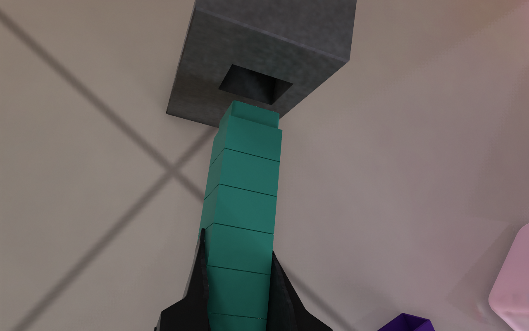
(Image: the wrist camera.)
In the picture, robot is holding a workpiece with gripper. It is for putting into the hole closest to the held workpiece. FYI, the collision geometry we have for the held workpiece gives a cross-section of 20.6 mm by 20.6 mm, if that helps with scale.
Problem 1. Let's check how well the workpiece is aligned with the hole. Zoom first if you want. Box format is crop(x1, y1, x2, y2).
crop(90, 30, 380, 320)
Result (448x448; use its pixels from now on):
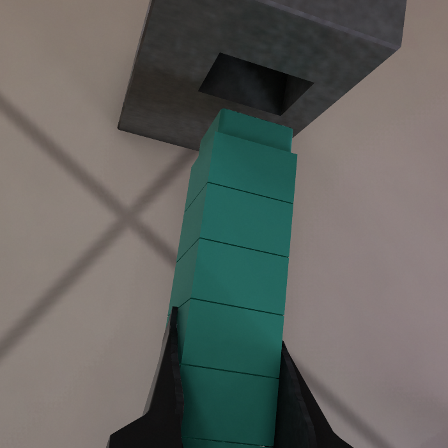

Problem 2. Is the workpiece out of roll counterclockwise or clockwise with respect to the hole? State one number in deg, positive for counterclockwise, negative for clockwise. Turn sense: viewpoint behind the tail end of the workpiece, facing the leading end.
-2

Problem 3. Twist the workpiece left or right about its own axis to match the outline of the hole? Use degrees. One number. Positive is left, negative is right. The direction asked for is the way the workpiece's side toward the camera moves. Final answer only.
2

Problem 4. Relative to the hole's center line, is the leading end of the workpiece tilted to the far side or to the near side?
Far side

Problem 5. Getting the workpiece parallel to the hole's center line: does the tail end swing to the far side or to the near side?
Far side

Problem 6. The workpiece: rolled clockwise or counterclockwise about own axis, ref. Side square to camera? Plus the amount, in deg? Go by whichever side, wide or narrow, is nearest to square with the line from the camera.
16° clockwise

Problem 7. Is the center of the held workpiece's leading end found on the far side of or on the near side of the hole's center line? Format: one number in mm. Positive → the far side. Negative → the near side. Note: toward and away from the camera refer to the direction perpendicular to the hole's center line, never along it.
9

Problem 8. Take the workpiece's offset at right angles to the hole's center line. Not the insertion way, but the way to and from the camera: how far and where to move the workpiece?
9 mm closer to the camera

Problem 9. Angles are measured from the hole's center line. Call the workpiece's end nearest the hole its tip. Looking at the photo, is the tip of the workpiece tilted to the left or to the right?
To the left.

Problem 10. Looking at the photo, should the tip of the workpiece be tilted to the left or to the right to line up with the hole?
To the right.

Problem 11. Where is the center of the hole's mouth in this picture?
x=253, y=87

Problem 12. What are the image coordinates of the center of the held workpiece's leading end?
x=245, y=134

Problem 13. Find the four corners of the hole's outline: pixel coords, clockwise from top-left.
x=219, y=52, x=314, y=82, x=280, y=116, x=197, y=91

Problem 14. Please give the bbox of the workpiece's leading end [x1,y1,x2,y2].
[200, 106, 294, 159]

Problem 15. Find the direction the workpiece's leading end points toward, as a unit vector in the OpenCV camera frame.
[0.09, -0.91, 0.39]

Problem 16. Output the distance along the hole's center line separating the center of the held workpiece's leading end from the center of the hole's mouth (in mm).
9

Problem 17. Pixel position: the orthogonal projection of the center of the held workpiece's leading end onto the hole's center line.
x=246, y=120

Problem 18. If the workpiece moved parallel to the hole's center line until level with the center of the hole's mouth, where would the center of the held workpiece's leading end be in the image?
x=251, y=103
